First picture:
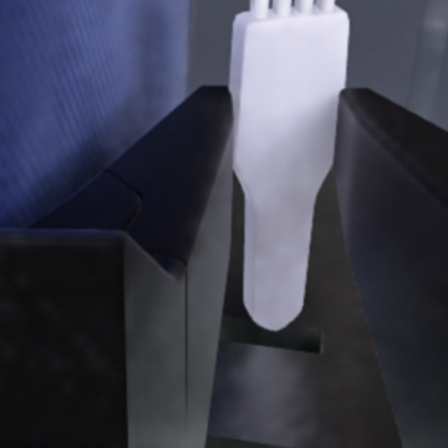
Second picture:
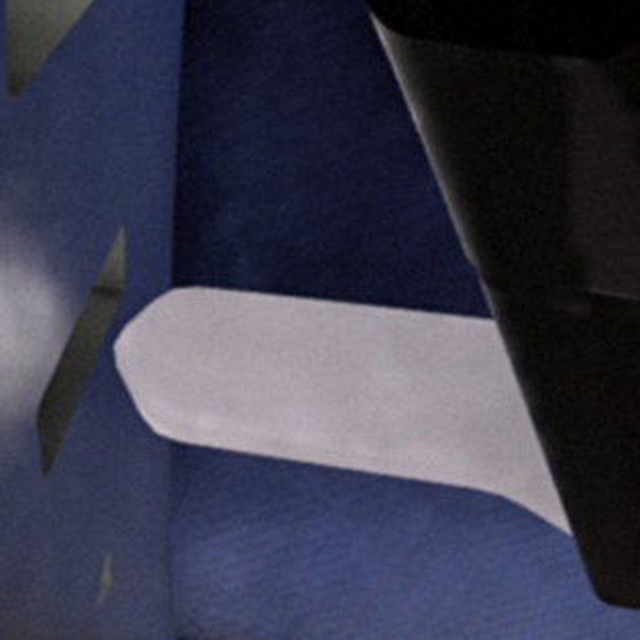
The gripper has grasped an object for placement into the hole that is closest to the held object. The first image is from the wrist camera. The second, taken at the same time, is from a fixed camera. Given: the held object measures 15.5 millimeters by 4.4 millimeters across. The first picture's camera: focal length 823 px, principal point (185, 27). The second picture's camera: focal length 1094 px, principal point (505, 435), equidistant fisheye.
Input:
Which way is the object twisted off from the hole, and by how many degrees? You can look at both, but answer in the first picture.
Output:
Counterclockwise, 27.0°
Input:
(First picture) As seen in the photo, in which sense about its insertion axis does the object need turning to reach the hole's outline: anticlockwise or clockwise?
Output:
clockwise
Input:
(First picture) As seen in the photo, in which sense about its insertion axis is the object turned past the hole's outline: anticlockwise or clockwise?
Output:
anticlockwise
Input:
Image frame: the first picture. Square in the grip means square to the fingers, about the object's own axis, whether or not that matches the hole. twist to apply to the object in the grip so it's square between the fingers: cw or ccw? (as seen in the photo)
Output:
cw
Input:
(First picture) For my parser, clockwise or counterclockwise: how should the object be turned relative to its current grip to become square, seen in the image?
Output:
clockwise
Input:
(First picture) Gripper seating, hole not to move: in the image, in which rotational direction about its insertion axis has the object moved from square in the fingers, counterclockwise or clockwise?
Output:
Counterclockwise
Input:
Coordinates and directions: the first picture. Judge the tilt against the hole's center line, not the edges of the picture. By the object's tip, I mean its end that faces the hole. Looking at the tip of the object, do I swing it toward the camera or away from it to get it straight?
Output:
Toward
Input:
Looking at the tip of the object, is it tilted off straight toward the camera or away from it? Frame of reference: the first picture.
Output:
Away
